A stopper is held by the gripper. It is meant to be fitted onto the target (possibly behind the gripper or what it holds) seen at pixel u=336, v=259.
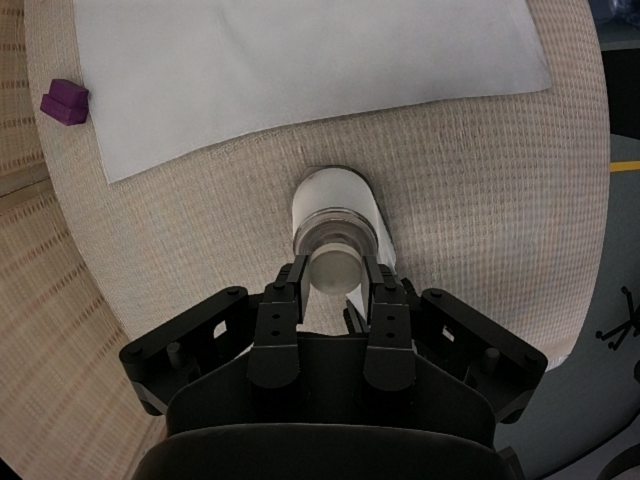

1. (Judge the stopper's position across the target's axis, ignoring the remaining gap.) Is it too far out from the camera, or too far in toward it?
Too far in toward the camera, 1.8 mm.
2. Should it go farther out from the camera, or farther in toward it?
Farther out from the camera, 1.8 mm.
